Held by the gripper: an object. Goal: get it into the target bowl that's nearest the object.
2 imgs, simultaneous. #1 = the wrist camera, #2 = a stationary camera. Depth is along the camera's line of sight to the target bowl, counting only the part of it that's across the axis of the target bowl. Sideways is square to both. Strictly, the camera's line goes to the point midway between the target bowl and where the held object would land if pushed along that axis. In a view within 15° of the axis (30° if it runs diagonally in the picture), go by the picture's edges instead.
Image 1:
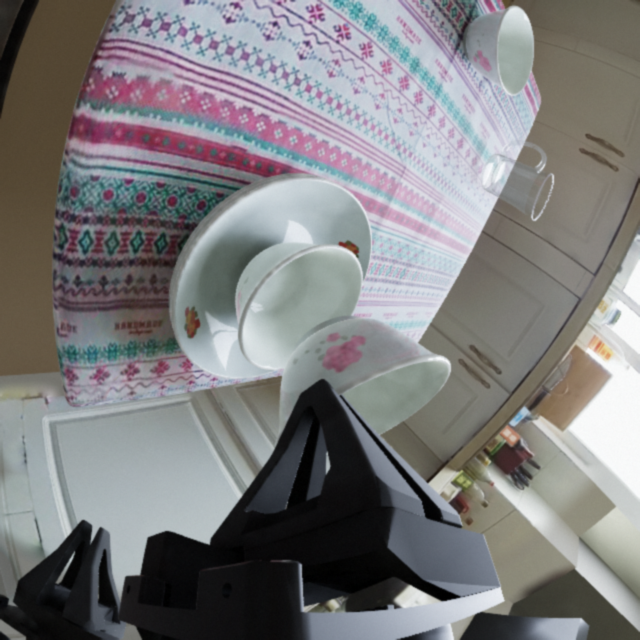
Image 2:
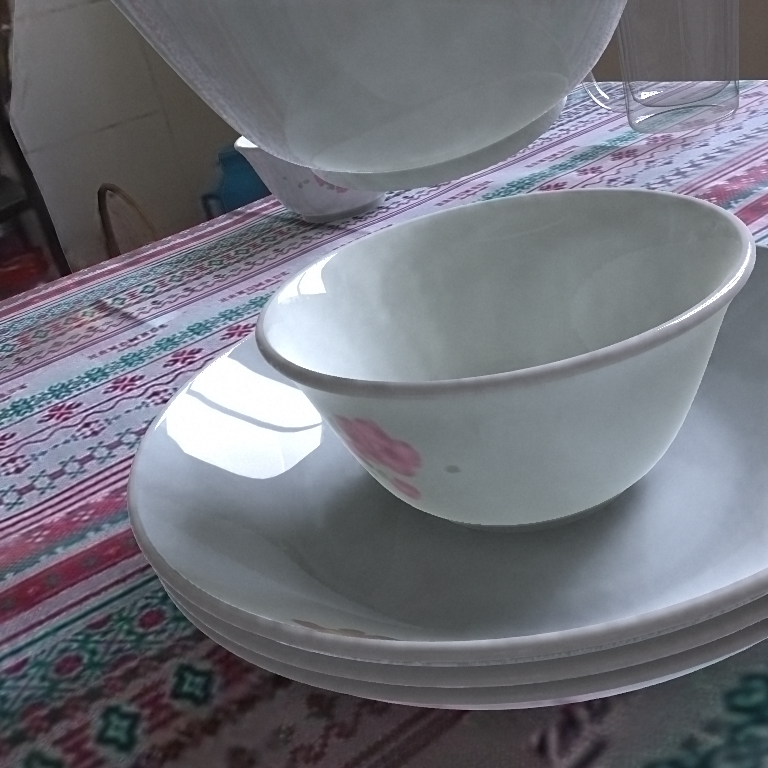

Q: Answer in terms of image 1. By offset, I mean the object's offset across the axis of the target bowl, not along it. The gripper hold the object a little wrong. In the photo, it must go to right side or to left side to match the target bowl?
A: Right side
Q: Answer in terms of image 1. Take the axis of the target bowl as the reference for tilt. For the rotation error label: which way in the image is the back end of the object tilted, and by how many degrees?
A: Left, 15°
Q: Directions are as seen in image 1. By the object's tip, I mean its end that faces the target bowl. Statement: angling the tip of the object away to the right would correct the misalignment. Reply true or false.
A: false
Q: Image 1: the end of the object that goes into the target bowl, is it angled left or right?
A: right
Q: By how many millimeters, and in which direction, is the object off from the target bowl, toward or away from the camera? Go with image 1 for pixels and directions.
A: 6.4 mm toward the camera
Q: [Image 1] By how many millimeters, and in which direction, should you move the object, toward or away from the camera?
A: 6.4 mm away from the camera
